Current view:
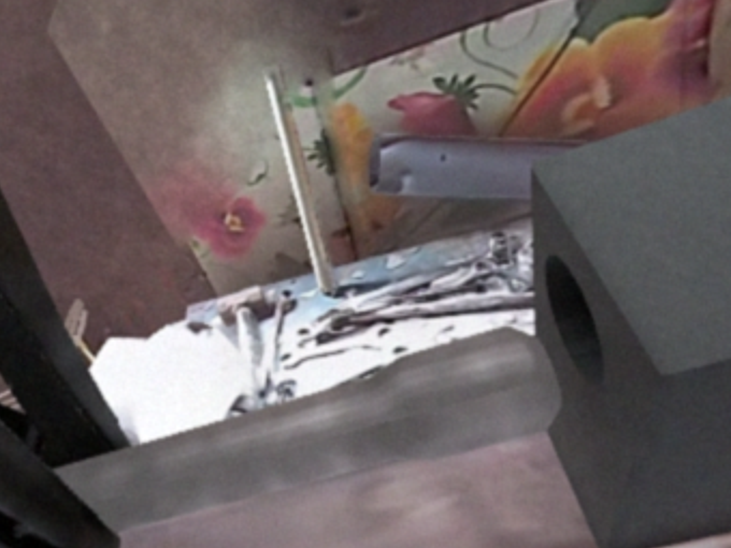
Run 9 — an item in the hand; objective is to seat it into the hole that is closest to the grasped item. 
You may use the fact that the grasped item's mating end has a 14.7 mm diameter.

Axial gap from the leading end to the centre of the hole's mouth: 4.4 mm
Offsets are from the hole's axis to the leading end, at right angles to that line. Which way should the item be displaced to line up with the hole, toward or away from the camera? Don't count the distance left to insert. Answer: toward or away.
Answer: toward
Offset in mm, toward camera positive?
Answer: -3.5 mm
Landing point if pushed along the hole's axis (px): (580, 362)
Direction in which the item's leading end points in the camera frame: [0.94, -0.30, -0.17]
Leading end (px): (546, 371)
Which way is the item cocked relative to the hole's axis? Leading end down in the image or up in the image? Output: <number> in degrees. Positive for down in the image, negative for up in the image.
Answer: 0
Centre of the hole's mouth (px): (571, 320)
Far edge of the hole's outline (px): (556, 326)
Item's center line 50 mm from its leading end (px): (207, 466)
